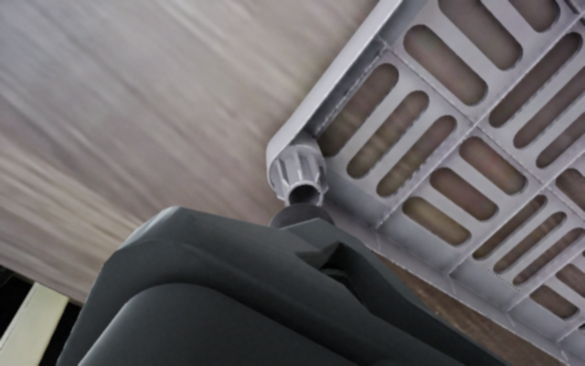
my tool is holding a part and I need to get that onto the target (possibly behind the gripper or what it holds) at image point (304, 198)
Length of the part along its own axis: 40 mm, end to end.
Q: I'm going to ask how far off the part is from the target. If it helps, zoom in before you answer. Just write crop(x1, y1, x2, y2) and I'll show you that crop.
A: crop(240, 160, 380, 300)
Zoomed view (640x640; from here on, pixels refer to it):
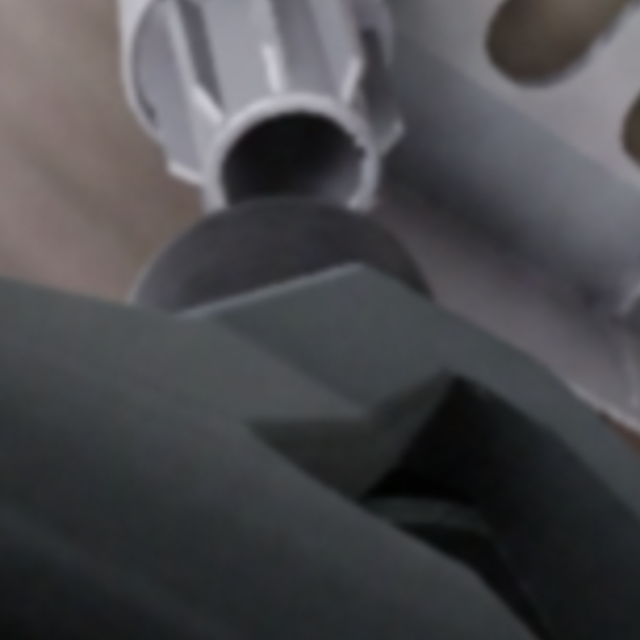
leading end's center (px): (275,325)
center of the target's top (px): (295,174)
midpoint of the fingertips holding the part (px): (333,529)
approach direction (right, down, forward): [-0.13, -0.49, 0.86]
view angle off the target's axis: 33°
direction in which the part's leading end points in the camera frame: [-0.11, -0.41, 0.91]
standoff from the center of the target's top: 15.0 mm
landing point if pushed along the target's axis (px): (248,214)
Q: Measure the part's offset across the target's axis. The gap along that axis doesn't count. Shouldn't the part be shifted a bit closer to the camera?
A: Yes
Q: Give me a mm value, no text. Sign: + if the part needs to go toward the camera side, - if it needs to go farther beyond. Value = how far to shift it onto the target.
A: 2.5
